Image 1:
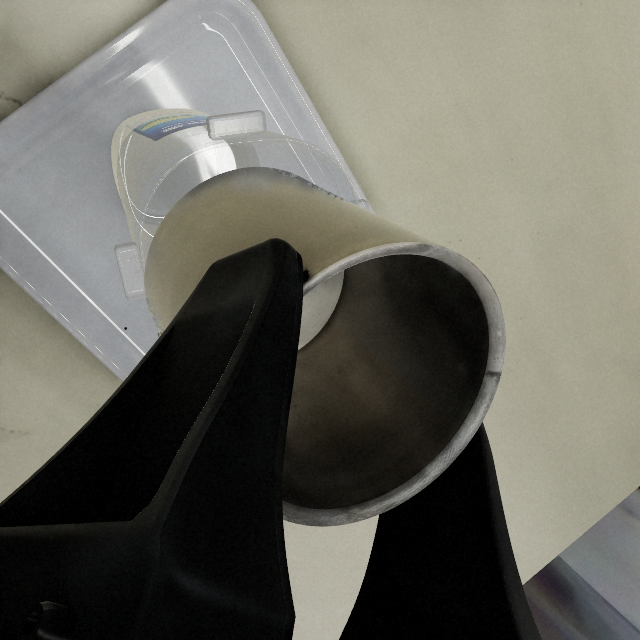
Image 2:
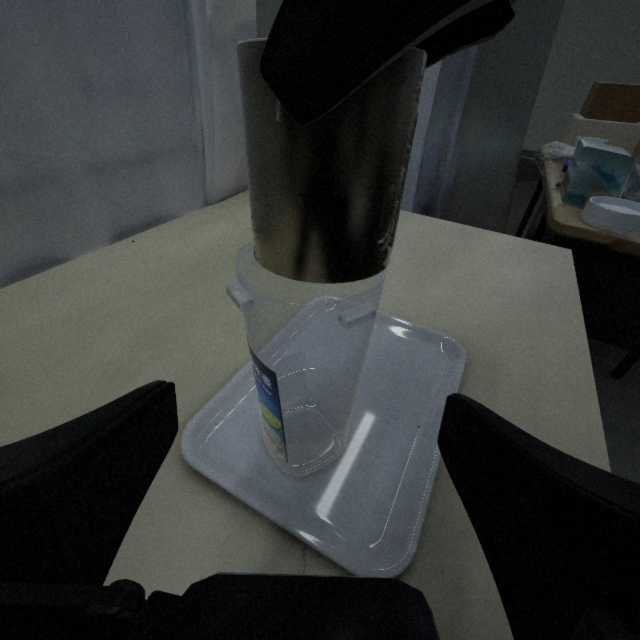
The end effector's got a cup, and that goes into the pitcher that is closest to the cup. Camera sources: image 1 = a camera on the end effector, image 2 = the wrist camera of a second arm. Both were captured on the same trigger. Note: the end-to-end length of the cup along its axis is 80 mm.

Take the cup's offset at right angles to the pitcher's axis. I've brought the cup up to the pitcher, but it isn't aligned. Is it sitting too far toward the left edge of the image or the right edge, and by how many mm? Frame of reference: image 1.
The left edge, 5.2 mm
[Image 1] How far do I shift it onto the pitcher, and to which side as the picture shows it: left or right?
5.2 mm to the right
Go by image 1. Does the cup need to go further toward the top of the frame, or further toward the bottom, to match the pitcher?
Further toward the top
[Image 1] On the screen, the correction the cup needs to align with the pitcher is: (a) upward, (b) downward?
(a) upward
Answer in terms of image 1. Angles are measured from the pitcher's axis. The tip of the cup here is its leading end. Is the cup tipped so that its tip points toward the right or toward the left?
Its tip points toward the left.
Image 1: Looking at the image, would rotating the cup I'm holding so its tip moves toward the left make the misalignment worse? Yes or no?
Yes
